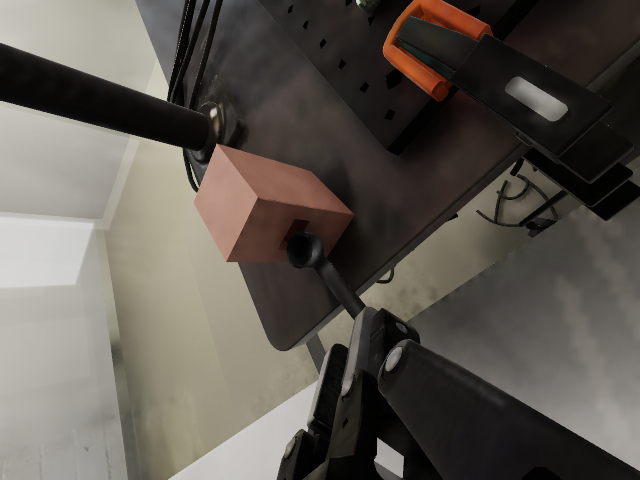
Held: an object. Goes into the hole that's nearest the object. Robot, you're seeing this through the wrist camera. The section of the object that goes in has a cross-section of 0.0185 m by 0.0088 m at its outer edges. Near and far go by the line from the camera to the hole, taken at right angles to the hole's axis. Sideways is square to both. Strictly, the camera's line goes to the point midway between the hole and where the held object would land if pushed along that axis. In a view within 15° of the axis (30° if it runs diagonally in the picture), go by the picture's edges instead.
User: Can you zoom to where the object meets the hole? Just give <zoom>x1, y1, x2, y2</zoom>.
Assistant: <zoom>240, 180, 390, 330</zoom>
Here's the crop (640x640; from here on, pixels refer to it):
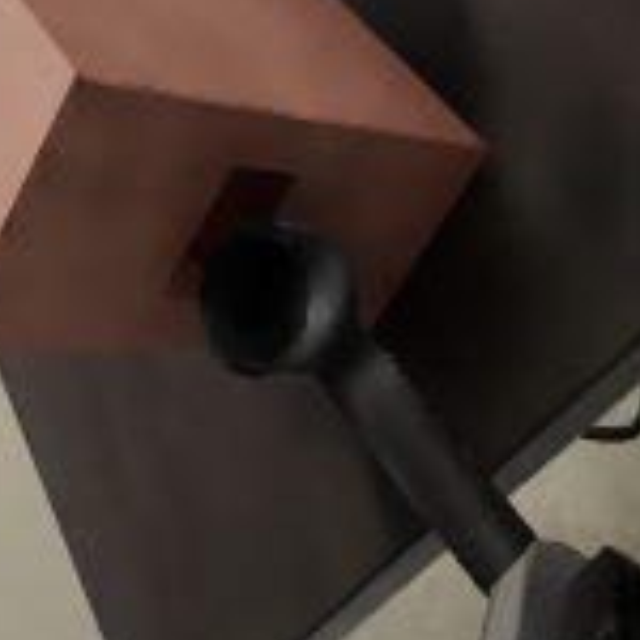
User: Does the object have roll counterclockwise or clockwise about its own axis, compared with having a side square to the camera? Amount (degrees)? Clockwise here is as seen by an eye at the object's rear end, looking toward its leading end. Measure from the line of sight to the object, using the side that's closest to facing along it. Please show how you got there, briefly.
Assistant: Across its leading end, its midline runs from (218, 281) to (257, 219)
Square to the camera, that would run from (206, 276) to (269, 225)
So it's rolled about 30° counterclockwise
=> 30° counterclockwise
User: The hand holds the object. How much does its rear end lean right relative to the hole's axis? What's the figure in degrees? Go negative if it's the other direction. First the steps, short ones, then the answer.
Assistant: Leading end at (237, 251)
50 mm back along its center line: (483, 555)
If it were straight, that would be at (479, 559)
The difference has a component of 5.9 px right
At about 9.75 px/mm, that's 5.9 / 9.75 = 0.6 mm
Its rear end leans asin(0.6 / 50) = 1° that way, so its leading end points left
=> 1
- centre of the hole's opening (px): (228, 236)
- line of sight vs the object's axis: 53°
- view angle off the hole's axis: 53°
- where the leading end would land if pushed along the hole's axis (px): (232, 244)
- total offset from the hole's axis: 1.8 mm
